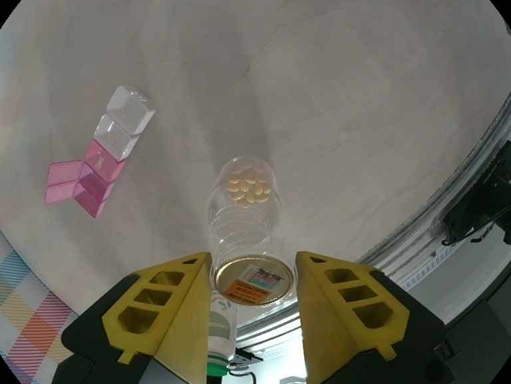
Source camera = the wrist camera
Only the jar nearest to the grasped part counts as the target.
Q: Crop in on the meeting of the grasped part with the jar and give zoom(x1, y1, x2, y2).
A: zoom(180, 180, 320, 320)
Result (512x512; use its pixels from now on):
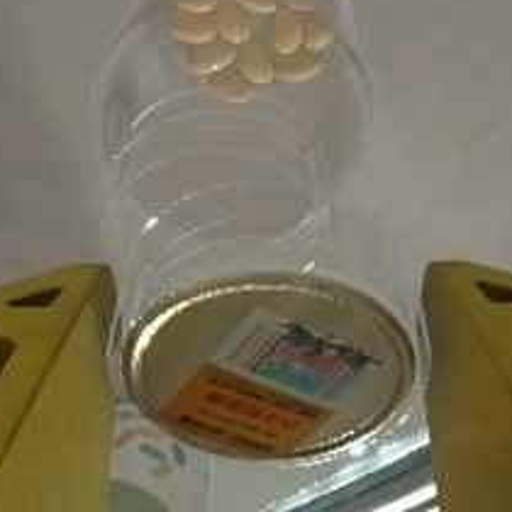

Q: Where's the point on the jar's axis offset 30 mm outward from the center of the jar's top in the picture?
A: (197, 410)

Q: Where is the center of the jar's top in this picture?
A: (216, 243)

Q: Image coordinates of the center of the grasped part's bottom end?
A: (269, 297)

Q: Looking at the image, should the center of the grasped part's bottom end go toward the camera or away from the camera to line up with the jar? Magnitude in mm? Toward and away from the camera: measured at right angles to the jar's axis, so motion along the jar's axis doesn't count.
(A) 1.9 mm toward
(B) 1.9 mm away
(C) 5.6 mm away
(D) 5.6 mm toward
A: A

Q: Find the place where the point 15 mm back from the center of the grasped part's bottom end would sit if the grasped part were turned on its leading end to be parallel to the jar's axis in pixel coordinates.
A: (267, 382)

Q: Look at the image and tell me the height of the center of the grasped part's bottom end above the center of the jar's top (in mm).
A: 8.4 mm

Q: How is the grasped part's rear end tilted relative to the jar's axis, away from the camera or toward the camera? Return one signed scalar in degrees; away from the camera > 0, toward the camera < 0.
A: 0

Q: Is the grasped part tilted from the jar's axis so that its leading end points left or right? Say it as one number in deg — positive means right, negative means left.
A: 0

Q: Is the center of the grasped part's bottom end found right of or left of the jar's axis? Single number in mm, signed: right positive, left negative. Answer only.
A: 7.7

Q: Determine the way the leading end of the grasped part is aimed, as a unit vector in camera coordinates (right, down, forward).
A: [0.01, -0.41, 0.91]

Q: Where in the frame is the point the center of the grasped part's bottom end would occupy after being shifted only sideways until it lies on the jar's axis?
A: (212, 282)
